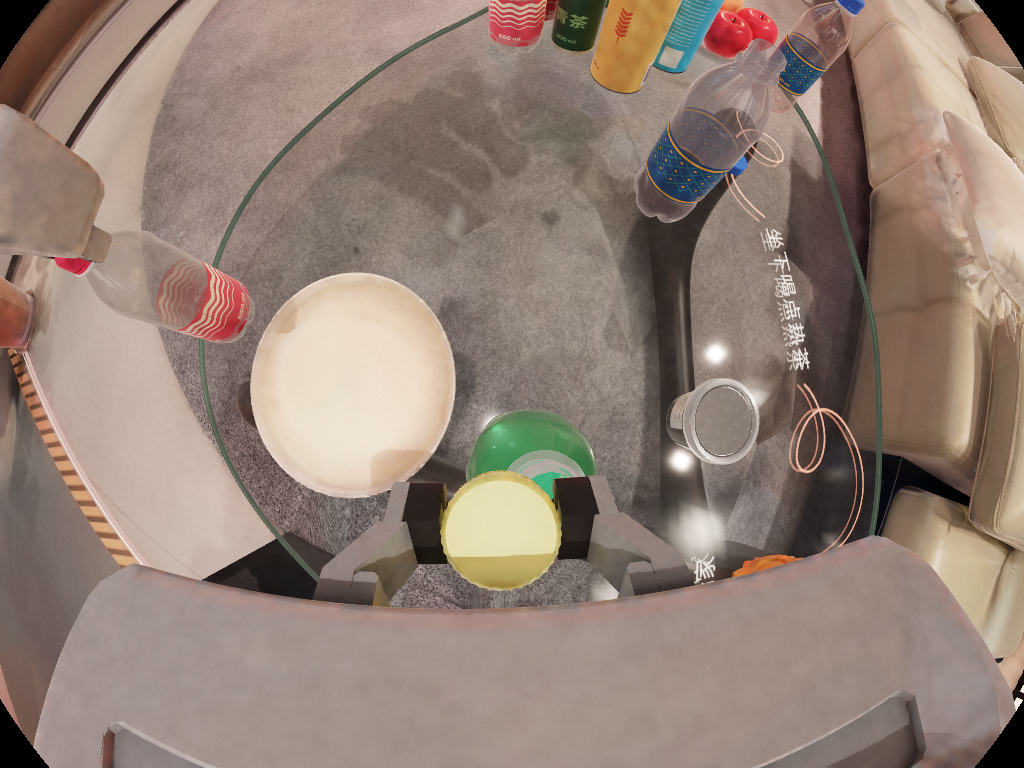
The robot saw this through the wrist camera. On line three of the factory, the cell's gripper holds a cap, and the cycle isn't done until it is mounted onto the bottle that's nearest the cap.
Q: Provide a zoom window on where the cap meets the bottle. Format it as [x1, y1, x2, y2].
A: [330, 370, 640, 680]
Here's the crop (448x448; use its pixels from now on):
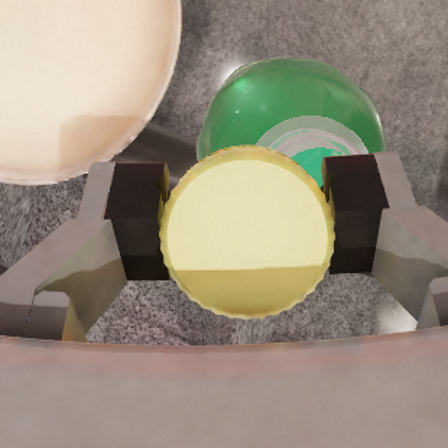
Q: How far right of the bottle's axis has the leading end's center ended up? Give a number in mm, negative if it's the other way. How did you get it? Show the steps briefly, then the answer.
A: Leading end at (247, 221), bottle at (318, 194)
Gap along the axis ≈ 14.5 mm
Pushed straight on, it lands at (246, 205)
Its miss has a component of 72.7 px left
Scale that way ≈ 4.47 px/mm
Offset = 72.7 / 4.47 = 16.3 mm
Answer: -16.3
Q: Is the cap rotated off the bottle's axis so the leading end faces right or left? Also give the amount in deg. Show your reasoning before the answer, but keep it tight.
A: Leading end at (247, 221)
10 mm back along its center line: (247, 230)
If it were straight, that would be at (247, 235)
The difference has a component of 0.7 px left
At about 5.47 px/mm, that's 0.7 / 5.47 = 0.1 mm
Its rear end leans asin(0.1 / 10) = 1° that way, so its leading end points right
Answer: right, 1°
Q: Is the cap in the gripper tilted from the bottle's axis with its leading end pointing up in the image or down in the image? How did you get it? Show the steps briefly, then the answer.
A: Leading end at (247, 221)
10 mm back along its center line: (247, 230)
If it were straight, that would be at (247, 235)
The difference has a component of 5.7 px up in the image
At about 5.15 px/mm, that's 5.7 / 5.15 = 1.1 mm
Its rear end leans asin(1.1 / 10) = 6° that way, so its leading end points down in the image
Answer: down
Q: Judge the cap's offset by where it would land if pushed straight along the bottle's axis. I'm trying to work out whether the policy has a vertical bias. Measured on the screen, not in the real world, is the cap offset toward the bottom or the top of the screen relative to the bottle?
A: Bottom
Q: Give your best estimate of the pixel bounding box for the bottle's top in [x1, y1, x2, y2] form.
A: [262, 138, 374, 248]
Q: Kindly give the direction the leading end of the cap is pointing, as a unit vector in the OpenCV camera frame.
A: [-0.03, 0.18, 0.98]
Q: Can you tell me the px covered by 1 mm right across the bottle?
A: 4.4
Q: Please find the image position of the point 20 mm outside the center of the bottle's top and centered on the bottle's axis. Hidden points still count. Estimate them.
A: (332, 216)
